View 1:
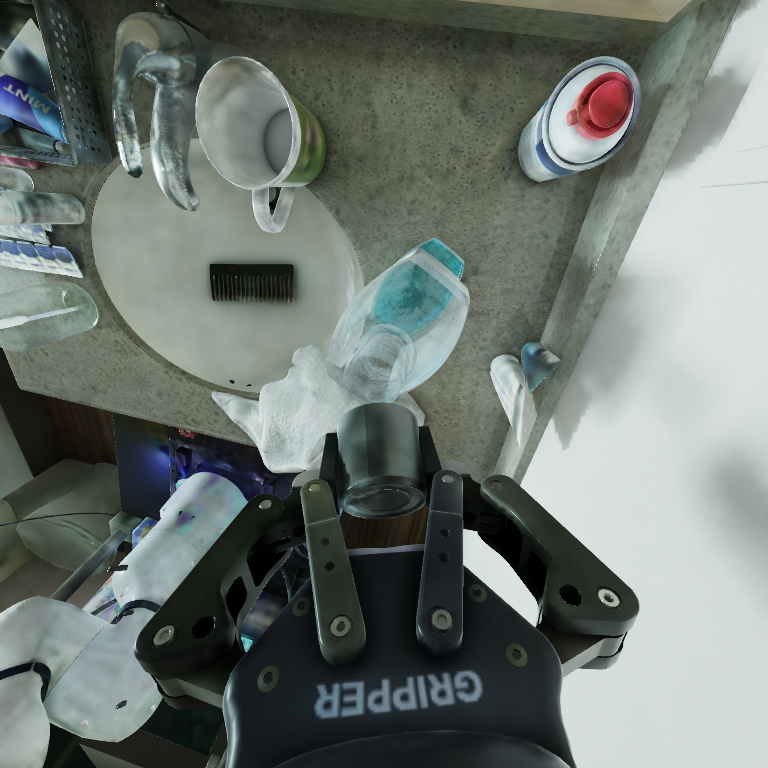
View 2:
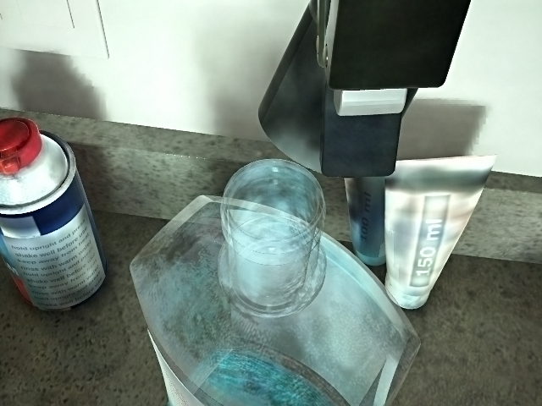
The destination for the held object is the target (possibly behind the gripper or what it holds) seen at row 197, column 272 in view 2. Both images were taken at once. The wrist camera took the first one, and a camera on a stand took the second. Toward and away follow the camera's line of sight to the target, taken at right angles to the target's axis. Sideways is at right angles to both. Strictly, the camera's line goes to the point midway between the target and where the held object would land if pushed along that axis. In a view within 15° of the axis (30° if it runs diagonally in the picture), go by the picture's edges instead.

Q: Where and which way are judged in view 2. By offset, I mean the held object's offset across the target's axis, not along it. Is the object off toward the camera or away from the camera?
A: away from the camera
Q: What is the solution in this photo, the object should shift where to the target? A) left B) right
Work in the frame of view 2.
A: A
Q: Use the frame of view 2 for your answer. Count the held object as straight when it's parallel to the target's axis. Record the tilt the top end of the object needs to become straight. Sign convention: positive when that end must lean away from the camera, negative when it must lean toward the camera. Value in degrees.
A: -16°
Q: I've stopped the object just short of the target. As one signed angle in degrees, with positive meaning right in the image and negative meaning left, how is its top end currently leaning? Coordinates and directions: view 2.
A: 20°
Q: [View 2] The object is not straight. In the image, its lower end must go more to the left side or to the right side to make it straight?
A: right
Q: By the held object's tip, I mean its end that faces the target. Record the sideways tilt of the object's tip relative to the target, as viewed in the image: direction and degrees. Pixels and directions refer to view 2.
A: Left, 20°
